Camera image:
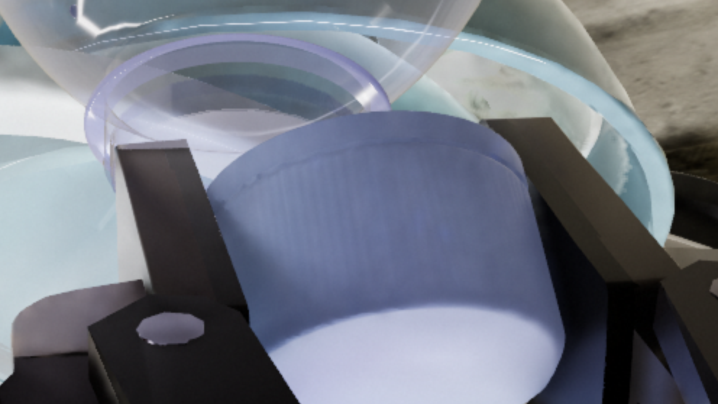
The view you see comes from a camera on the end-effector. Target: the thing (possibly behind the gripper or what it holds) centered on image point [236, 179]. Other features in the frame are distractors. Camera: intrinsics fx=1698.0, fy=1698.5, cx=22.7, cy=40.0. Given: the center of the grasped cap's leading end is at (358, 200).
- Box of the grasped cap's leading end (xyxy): [196, 108, 522, 279]
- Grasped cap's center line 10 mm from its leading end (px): (378, 296)
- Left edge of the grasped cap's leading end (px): (195, 221)
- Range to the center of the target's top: 16.9 cm
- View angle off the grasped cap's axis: 60 degrees
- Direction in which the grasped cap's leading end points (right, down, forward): [-0.06, -0.80, 0.60]
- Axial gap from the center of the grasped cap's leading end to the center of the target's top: 5.7 mm
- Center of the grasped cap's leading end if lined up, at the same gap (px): (237, 230)
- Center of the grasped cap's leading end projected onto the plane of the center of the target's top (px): (355, 148)
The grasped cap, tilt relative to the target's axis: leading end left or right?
Left
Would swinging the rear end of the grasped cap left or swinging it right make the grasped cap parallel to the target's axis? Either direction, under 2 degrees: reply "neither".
Left
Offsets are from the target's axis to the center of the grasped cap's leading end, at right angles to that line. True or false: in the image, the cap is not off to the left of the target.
True
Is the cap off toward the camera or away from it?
toward
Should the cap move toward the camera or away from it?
away
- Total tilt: 7 degrees
